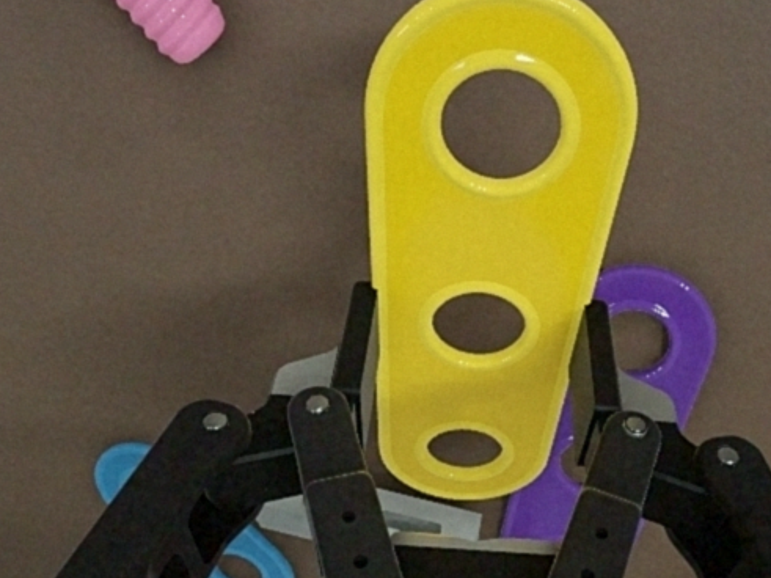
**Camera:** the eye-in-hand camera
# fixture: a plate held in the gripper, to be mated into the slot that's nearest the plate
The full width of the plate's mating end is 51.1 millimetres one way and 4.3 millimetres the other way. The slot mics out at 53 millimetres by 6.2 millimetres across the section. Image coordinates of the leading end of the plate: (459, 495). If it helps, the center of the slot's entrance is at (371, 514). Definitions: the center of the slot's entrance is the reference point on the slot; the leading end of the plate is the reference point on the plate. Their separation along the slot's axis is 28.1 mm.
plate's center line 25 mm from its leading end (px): (464, 451)
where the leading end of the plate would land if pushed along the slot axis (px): (457, 522)
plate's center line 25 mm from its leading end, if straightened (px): (461, 465)
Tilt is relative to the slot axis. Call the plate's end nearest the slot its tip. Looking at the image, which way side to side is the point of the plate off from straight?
Left
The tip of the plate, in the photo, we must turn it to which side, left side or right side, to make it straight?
right
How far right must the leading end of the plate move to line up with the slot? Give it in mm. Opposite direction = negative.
-31
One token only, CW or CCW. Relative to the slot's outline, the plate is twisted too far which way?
CCW
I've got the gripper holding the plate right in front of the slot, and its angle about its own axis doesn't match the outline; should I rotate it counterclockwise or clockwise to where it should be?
Rotate it 11.7° clockwise.
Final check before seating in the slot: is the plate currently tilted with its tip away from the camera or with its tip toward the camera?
It is tilted with its tip 11.6° toward the camera.
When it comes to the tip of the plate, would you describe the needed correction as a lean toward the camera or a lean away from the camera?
Away
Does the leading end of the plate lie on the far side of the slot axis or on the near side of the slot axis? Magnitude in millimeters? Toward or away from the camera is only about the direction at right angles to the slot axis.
6 mm to the near side
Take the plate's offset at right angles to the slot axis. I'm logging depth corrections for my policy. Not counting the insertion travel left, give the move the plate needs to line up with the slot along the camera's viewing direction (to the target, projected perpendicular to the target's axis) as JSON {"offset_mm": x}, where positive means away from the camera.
{"offset_mm": 6}
